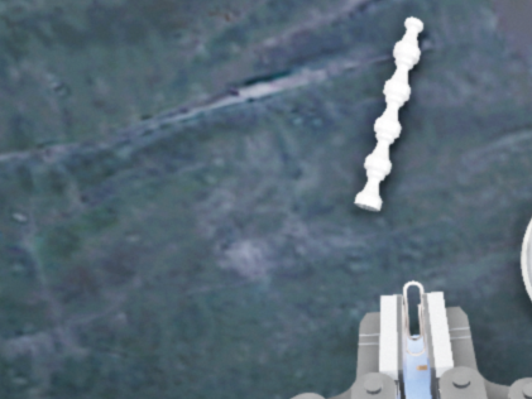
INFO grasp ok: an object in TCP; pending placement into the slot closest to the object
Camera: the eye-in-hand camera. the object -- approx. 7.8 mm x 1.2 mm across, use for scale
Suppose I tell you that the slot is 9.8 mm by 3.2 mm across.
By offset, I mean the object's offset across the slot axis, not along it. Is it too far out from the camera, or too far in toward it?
Too far in toward the camera, 4 mm.
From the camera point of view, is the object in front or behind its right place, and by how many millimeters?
In front, 4 mm
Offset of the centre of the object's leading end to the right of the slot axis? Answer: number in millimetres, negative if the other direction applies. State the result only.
-5
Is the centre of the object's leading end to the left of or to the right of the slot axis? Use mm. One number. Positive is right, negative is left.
-5
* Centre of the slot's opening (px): (430, 367)
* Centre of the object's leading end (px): (416, 356)
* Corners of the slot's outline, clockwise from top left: (417, 365), (444, 364), (444, 369), (417, 370)
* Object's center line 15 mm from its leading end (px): (413, 317)
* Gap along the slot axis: 7 mm
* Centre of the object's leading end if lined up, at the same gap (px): (430, 349)
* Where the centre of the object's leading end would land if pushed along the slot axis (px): (417, 373)
